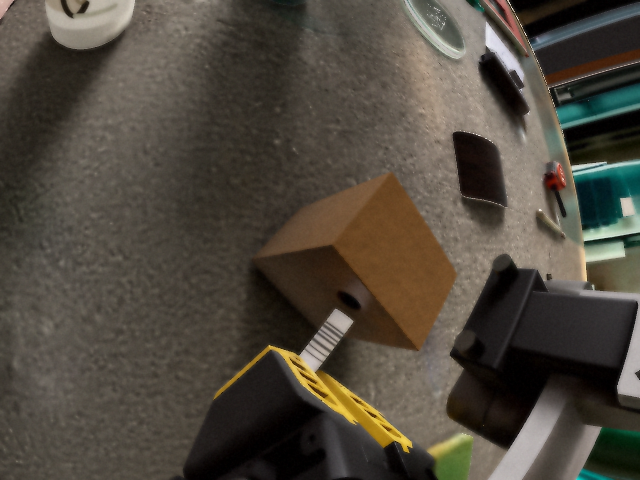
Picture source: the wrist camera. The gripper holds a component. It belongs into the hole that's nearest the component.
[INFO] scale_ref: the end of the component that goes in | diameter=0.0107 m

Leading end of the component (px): (344, 315)
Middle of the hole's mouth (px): (348, 300)
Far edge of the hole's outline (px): (345, 305)
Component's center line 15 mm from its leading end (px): (325, 340)
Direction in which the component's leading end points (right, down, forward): [0.60, -0.76, 0.23]
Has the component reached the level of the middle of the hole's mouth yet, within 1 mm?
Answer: No
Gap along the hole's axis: 0.0055 m
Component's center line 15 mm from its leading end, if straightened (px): (326, 339)
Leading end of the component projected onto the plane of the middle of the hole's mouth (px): (350, 306)
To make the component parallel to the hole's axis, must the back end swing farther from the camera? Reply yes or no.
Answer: No
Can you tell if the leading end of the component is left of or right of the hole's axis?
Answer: Right
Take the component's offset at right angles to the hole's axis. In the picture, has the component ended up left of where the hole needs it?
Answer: No
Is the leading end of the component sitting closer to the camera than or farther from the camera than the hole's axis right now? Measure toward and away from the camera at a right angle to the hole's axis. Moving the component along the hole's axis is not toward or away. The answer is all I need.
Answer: Farther
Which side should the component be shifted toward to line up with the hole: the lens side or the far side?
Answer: the lens side
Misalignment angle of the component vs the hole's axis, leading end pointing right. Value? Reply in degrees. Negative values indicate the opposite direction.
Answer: 0.8
